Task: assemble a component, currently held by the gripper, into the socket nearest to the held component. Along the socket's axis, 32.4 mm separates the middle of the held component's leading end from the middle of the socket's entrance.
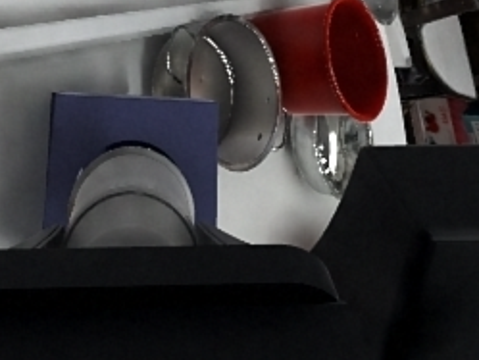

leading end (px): [131, 212]
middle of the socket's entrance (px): [130, 202]
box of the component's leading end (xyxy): [68, 145, 193, 284]
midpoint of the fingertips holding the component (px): [126, 235]
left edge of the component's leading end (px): [68, 213]
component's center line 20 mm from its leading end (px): [130, 230]
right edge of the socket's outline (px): [188, 201]
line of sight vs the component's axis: 14°
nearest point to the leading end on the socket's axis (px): [130, 224]
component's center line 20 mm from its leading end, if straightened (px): [131, 229]
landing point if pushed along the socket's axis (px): [130, 192]
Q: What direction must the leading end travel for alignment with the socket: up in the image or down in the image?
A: down
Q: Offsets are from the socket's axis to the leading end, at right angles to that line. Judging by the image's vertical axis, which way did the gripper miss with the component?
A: Up
